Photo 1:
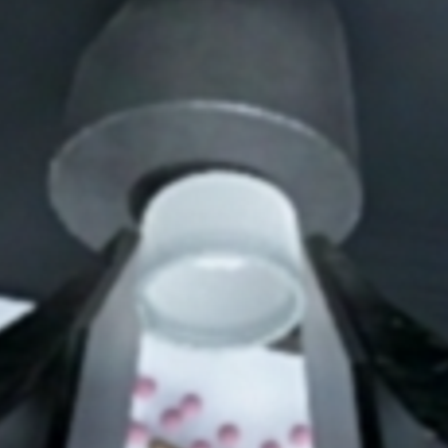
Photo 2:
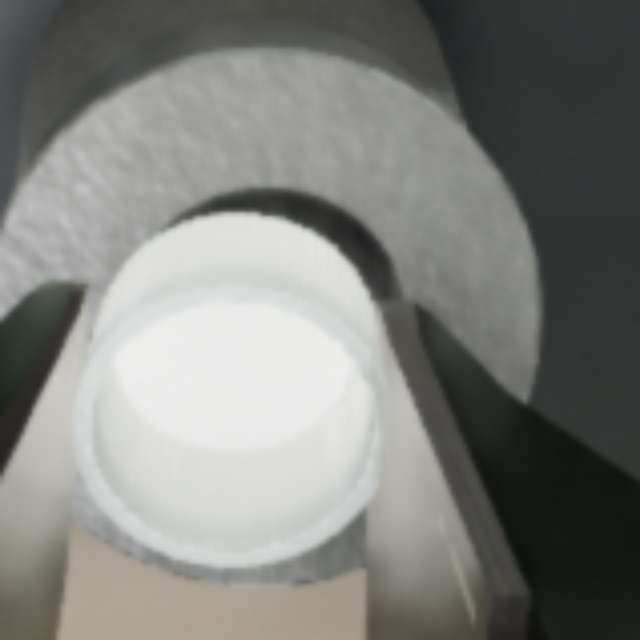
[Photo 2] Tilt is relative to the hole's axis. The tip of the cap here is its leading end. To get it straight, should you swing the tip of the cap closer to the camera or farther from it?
farther
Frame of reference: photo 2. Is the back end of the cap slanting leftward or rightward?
It slants leftward.
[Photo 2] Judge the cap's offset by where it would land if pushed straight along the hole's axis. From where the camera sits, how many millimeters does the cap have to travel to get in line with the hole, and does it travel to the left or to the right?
3.0 mm, to the right
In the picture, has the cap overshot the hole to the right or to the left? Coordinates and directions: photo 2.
It has overshot to the left.
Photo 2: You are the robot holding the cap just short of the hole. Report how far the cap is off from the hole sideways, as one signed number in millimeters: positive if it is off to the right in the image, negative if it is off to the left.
-3.0 mm
